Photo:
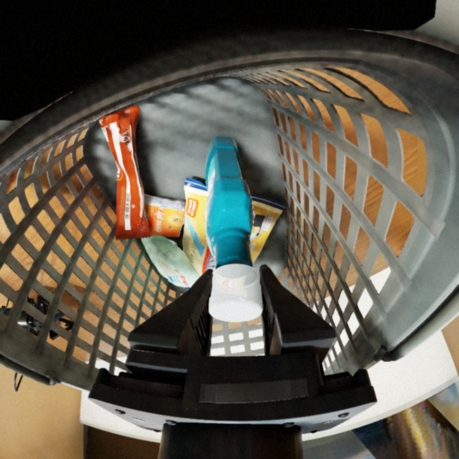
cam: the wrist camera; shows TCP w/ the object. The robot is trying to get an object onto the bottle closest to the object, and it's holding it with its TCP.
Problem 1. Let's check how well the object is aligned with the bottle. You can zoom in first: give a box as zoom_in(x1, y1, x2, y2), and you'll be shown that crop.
zoom_in(200, 220, 300, 320)
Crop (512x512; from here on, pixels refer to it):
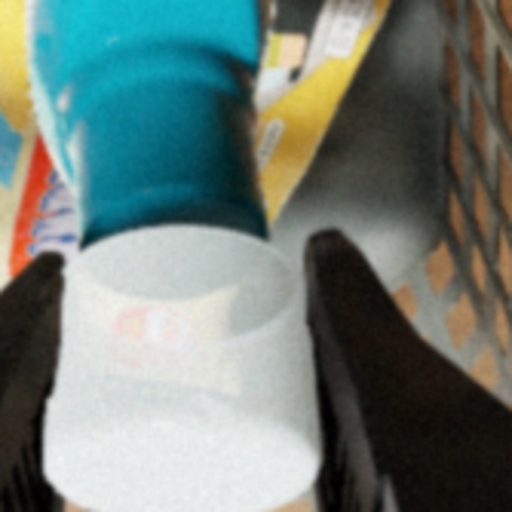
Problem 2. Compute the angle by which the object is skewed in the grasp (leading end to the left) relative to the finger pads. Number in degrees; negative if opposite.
+1
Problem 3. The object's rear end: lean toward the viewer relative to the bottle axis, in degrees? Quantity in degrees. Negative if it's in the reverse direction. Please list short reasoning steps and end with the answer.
Leading end at (181, 292)
20 mm back along its center line: (181, 430)
If it were straight, that would be at (196, 424)
The difference has a component of 6.0 px away from the viewer
At about 3.88 px/mm, that's 6.0 / 3.88 = 1.5 mm
Its rear end leans asin(1.5 / 20) = 4° that way, so its leading end points toward the viewer
So: -4
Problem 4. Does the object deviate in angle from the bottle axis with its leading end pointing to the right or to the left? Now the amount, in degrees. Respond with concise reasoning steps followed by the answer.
Leading end at (181, 292)
20 mm back along its center line: (181, 430)
If it were straight, that would be at (196, 424)
The difference has a component of 15.8 px to the left
At about 8.23 px/mm, that's 15.8 / 8.23 = 1.9 mm
Its rear end leans asin(1.9 / 20) = 5° that way, so its leading end points to the right
So: Right, 5°
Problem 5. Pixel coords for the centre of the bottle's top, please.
(175, 252)
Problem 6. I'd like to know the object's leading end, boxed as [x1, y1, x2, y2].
[54, 222, 306, 350]
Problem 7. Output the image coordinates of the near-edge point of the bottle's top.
(168, 191)
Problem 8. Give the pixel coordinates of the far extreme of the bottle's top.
(182, 306)
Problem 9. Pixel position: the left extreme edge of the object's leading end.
(56, 295)
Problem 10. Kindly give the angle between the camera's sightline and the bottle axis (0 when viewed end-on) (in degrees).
53°
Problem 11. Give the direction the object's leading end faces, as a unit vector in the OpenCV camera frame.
[0.01, -0.74, 0.67]
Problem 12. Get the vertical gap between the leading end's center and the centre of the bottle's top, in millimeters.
6.6 mm
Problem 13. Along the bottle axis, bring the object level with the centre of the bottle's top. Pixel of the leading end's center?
(176, 252)
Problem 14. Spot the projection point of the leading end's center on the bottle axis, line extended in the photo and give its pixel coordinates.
(180, 292)
